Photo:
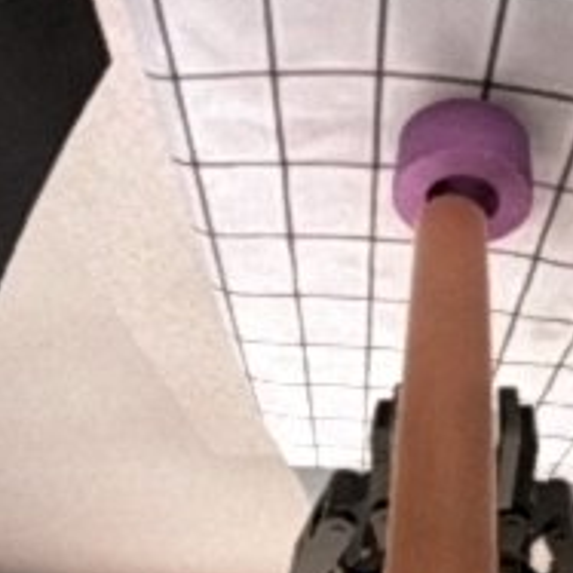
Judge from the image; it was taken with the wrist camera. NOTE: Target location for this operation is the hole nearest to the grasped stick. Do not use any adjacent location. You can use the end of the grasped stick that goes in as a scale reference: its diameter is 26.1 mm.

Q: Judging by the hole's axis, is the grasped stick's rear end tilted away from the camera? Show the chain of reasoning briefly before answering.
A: Leading end at [451, 222]
50 mm back along its center line: [447, 305]
If it were straight, that would be at [446, 329]
The difference has a component of 20.7 px toward the camera
At about 1.79 px/mm, that's 20.7 / 1.79 = 11.6 mm
Its rear end leans asin(11.6 / 50) = 13° that way, so its leading end points away from the camera
Answer: no

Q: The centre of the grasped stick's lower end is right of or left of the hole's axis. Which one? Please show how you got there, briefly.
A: Leading end at [451, 222], hole at [462, 201]
Gap along the axis ≈ 9.6 mm
Pushed straight in, it lands at [451, 204]
Its miss has a component of 10.5 px left
Scale that way ≈ 2.72 px/mm
Offset = 10.5 / 2.72 = 3.9 mm
Answer: left

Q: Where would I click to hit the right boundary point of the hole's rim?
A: [500, 203]

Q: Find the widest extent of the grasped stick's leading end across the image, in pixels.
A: 70 px

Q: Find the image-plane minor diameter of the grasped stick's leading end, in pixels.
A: 56 px

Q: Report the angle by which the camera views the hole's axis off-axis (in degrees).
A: 44 deg

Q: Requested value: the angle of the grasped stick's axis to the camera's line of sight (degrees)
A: 32 deg
